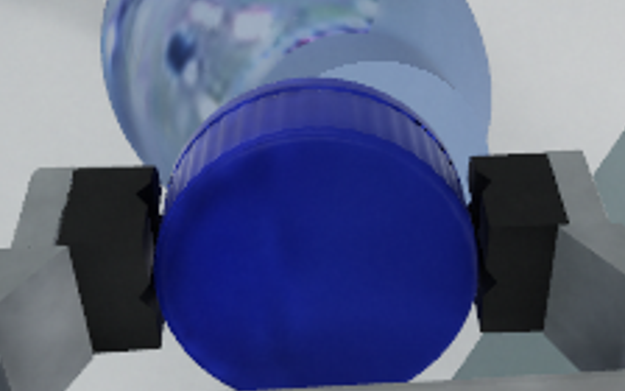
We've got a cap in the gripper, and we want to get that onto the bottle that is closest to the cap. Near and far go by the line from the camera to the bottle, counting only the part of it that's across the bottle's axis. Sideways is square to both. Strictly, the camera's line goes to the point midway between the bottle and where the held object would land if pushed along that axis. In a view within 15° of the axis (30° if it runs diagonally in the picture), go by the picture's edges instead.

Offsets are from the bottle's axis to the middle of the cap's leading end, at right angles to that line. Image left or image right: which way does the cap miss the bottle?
Image left
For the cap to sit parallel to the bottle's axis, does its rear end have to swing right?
yes
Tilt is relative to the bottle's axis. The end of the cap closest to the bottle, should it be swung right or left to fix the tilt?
It should be swung left.
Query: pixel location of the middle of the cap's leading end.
[317, 217]
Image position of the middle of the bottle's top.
[376, 177]
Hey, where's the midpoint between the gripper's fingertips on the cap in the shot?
[316, 193]
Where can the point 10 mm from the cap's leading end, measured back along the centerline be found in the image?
[319, 251]
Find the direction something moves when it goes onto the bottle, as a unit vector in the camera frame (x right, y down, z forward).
[-0.27, -0.38, 0.89]
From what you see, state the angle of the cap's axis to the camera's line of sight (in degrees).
26
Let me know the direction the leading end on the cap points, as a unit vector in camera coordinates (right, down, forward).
[-0.12, -0.45, 0.89]
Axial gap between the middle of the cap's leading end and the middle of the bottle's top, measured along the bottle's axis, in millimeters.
5 mm
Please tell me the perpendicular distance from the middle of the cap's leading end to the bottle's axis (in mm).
10
